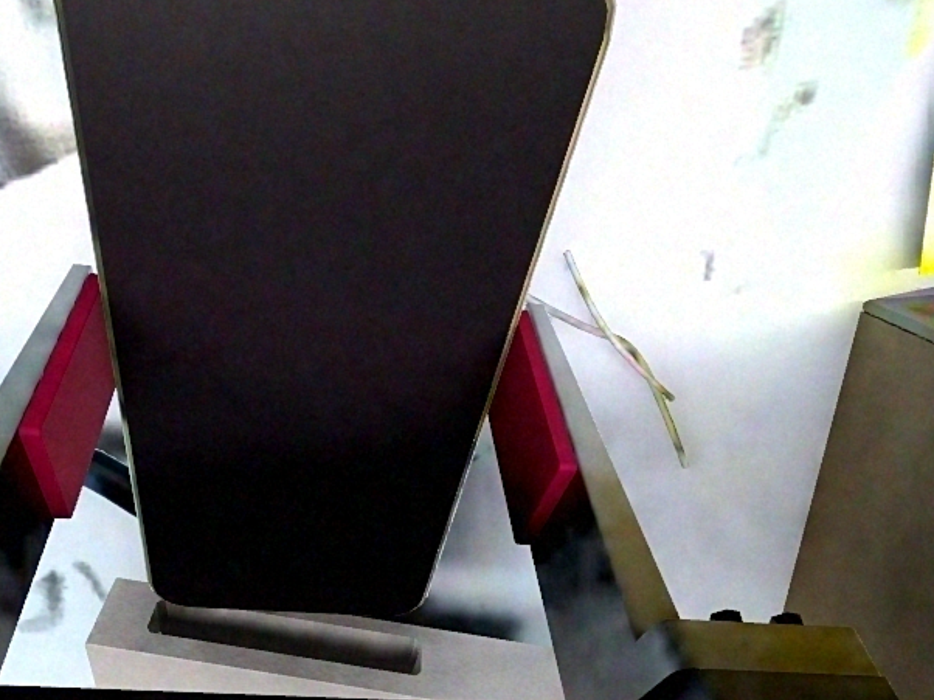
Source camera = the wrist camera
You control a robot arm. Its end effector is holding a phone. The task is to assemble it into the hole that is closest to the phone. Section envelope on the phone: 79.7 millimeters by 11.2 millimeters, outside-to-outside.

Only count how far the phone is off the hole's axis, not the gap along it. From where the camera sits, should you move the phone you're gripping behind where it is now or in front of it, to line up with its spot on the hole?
In front

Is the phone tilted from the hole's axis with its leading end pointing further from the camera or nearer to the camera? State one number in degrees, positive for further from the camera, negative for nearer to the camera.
1

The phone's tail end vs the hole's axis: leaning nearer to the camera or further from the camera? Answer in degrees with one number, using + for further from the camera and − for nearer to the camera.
-1

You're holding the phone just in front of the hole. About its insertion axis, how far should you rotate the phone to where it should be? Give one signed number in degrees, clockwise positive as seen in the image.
+7°

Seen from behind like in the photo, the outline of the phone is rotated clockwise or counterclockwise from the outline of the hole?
counterclockwise
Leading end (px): (288, 599)
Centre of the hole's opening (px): (286, 635)
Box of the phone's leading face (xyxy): [173, 580, 399, 618]
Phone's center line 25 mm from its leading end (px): (293, 546)
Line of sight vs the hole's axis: 32°

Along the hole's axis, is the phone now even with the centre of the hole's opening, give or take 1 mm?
No
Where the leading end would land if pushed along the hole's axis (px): (287, 609)
